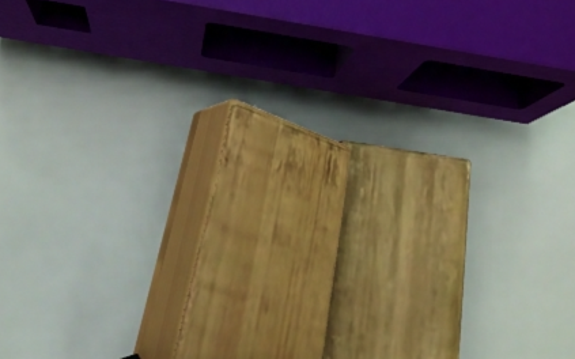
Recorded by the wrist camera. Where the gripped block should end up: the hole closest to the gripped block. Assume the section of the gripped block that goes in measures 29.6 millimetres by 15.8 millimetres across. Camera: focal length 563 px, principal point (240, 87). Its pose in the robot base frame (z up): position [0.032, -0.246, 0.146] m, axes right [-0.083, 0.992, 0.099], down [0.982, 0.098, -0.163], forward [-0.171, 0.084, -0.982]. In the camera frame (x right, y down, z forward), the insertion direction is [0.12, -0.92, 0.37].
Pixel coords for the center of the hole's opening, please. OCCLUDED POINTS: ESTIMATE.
(274, 52)
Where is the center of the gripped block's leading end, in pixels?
(273, 128)
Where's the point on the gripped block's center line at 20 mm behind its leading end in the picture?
(253, 228)
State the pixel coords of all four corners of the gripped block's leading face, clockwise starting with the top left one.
(191, 110), (232, 95), (355, 146), (305, 154)
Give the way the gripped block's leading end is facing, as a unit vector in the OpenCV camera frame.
[0.20, -0.91, 0.35]
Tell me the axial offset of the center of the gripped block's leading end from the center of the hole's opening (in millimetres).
17
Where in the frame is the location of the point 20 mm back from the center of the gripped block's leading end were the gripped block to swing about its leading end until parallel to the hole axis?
(262, 229)
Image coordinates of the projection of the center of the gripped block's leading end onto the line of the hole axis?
(265, 127)
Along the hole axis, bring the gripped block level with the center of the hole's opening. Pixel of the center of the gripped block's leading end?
(281, 53)
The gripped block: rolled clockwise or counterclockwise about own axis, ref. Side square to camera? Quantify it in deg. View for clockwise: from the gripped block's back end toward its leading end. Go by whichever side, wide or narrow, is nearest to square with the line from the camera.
33° clockwise
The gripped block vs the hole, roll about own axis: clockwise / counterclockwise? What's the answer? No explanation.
clockwise
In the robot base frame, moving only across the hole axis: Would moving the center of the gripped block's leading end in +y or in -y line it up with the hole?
-y
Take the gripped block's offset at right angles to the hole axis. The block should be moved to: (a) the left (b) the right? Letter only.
a
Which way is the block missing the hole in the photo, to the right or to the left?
It's missing it to the right.
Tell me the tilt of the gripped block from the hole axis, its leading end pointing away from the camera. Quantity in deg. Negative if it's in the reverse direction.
-1
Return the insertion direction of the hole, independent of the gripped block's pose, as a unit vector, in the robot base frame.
[-0.98, 0.06, -0.21]
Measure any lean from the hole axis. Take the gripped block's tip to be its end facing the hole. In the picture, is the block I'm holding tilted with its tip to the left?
No
